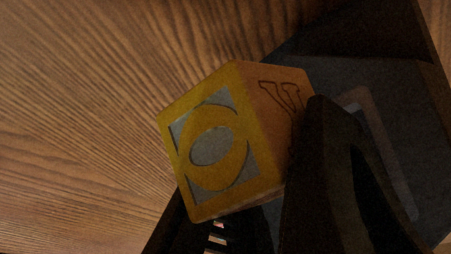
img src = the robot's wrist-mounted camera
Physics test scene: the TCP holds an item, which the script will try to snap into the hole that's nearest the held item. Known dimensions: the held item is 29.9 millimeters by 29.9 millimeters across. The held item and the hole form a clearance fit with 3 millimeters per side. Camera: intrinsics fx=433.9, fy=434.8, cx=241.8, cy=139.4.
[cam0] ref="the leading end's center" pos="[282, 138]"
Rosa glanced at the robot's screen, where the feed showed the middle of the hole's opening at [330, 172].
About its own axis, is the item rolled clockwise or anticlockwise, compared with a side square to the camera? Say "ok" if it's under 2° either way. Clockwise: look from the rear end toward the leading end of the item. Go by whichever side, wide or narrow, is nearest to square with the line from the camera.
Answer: Anticlockwise
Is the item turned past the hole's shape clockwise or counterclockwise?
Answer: counterclockwise
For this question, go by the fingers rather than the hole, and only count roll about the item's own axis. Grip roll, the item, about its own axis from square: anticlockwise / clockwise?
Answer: Anticlockwise
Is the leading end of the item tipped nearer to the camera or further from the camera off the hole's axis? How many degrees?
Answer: 1° nearer
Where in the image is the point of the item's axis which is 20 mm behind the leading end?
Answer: [238, 142]
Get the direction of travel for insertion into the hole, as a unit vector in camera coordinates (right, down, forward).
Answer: [0.61, -0.06, 0.79]
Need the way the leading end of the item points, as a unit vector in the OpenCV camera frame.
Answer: [0.62, -0.06, 0.79]
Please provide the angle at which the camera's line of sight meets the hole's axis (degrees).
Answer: 27
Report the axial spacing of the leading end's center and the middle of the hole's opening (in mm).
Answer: 27
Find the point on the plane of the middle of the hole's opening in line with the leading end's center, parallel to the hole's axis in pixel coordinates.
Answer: [324, 133]
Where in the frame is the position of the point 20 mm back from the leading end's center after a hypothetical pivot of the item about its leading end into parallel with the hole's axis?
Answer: [239, 142]
